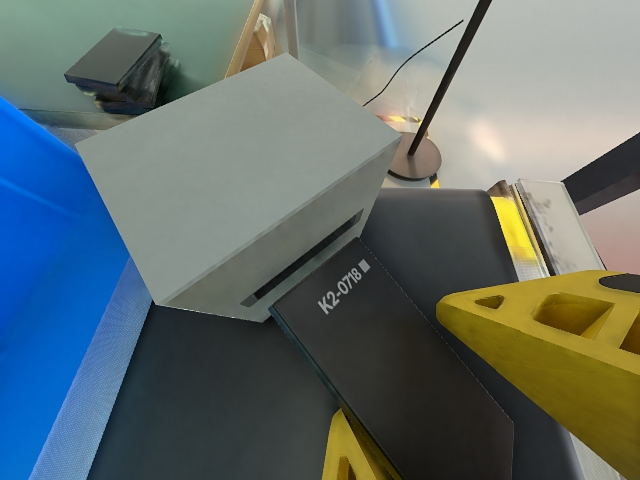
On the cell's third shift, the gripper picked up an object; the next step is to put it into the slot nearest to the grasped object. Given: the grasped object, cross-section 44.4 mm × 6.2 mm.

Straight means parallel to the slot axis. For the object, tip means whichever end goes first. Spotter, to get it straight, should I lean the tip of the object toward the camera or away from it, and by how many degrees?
Away from the camera, 12°

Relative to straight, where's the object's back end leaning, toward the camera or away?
It's leaning away from the camera.

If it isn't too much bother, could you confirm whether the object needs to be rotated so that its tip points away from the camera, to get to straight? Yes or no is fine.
Yes

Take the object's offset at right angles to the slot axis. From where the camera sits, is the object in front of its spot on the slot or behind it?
in front
